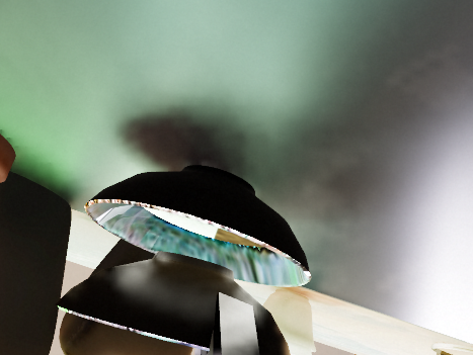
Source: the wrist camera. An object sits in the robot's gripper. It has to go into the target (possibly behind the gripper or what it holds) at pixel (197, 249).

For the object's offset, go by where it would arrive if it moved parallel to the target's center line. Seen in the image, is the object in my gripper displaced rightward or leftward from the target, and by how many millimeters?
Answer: Rightward, 0.8 mm
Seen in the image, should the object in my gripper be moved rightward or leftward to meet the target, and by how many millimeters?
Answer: Leftward, 0.8 mm
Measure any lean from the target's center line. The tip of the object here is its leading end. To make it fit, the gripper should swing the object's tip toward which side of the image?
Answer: Right
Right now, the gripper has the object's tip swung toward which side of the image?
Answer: Left
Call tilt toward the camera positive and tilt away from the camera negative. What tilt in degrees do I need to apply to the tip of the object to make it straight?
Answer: -3°
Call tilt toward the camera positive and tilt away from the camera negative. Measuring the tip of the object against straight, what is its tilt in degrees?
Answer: +3°
